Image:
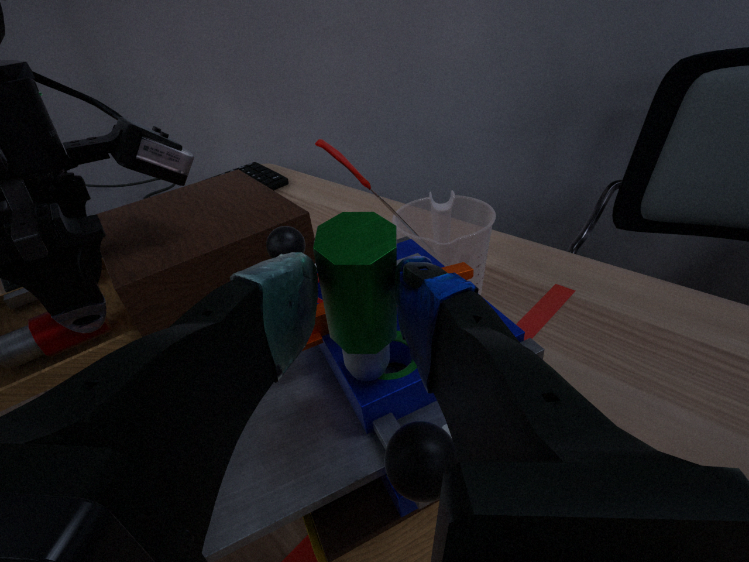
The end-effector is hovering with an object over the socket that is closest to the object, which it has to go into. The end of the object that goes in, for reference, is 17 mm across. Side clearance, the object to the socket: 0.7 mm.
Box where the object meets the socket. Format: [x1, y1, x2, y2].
[240, 200, 470, 430]
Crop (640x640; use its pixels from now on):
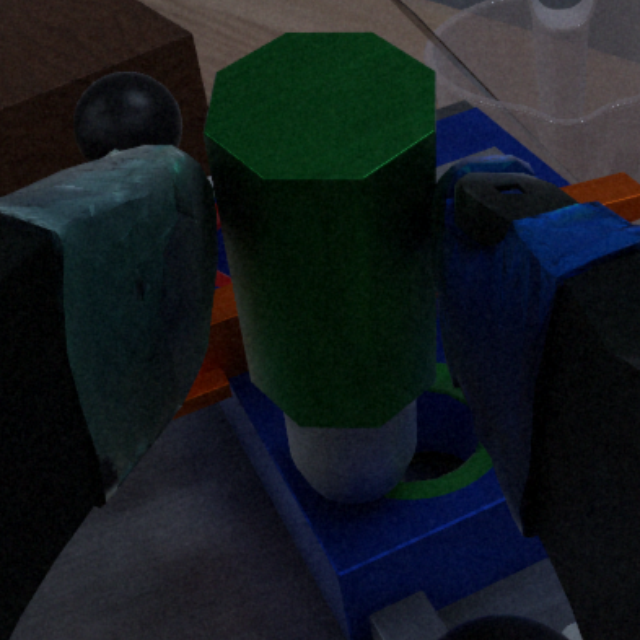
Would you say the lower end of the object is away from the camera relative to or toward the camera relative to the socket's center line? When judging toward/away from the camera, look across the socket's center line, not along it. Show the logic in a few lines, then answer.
Leading end at (354, 458), socket at (415, 426)
Gap along the axis ≈ 2.0 mm
Pushed straight in, it lands at (356, 468)
Its miss has a component of 33.3 px toward the camera
Scale that way ≈ 5.23 px/mm
Offset = 33.3 / 5.23 = 6.4 mm
Answer: toward
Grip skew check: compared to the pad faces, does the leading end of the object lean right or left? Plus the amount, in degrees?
right, 1 degree
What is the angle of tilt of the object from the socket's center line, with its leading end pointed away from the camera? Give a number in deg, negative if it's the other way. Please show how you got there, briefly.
If it were straight, the object would be seen about 44° from end-on
It's seen about 33° from end-on
Its back end leans 44 - 33 = 11° toward the camera, so its leading end points away from the camera
Answer: +11
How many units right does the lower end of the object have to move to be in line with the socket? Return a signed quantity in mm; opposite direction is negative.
+8.9
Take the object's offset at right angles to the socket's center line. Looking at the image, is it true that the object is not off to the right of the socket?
Yes
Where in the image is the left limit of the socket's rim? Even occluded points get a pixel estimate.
(345, 436)
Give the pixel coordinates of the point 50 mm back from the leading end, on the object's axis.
(330, 198)
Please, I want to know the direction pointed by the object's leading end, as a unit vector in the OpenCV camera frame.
[0.04, 0.69, 0.72]
